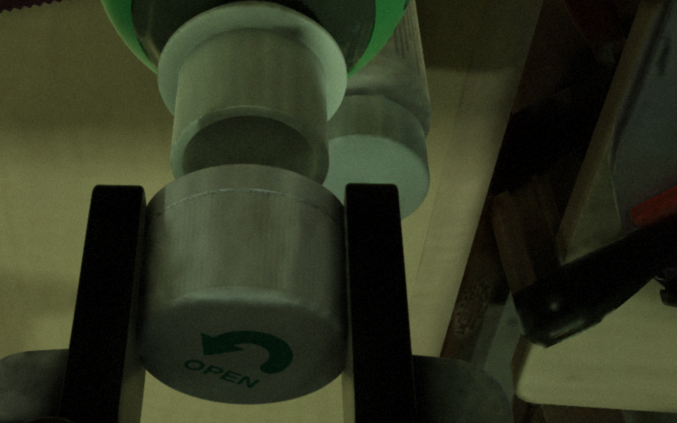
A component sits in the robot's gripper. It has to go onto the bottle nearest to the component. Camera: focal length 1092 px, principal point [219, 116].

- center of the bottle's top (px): [249, 165]
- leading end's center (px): [246, 230]
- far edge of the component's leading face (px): [244, 288]
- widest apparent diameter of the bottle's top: 160 px
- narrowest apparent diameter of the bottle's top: 112 px
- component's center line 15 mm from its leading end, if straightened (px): [243, 313]
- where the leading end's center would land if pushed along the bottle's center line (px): [248, 157]
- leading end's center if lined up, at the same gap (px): [247, 237]
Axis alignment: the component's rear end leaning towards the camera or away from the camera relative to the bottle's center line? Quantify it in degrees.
4° away
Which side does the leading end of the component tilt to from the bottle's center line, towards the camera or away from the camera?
towards
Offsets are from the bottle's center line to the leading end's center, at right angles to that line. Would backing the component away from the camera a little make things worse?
No
